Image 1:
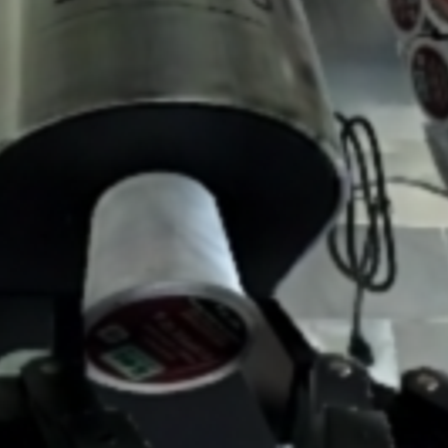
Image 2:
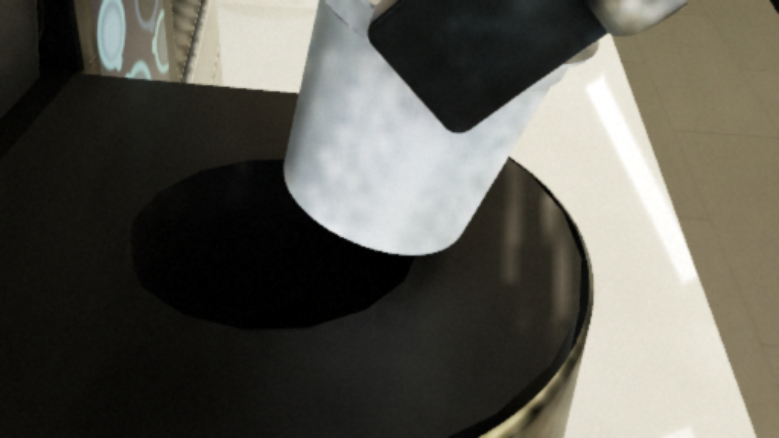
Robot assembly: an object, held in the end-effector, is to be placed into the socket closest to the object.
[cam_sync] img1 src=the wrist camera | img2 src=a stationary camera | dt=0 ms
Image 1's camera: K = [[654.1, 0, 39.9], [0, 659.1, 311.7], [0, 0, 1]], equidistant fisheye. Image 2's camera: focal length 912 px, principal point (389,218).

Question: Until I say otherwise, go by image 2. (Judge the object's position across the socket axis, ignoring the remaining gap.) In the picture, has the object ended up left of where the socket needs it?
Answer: No
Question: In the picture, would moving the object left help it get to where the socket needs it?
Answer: Yes
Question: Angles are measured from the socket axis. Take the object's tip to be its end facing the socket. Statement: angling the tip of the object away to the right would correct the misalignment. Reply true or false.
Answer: true
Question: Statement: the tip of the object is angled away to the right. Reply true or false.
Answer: false
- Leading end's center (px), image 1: (153,213)
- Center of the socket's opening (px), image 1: (153,218)
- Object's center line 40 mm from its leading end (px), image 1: (164,327)
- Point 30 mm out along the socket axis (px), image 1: (159,306)
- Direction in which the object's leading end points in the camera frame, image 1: [0.04, -0.82, 0.58]
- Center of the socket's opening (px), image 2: (276,234)
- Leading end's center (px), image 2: (372,200)
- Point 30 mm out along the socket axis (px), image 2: (272,96)
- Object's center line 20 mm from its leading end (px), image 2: (406,112)
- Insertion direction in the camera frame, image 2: [-0.05, 0.82, 0.57]
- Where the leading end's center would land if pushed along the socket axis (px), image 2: (370,233)
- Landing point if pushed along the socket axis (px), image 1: (152,190)
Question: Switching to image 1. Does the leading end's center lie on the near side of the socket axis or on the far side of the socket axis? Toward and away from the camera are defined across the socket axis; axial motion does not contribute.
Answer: Near side
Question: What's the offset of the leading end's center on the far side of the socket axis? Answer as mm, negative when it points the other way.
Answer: -18.4
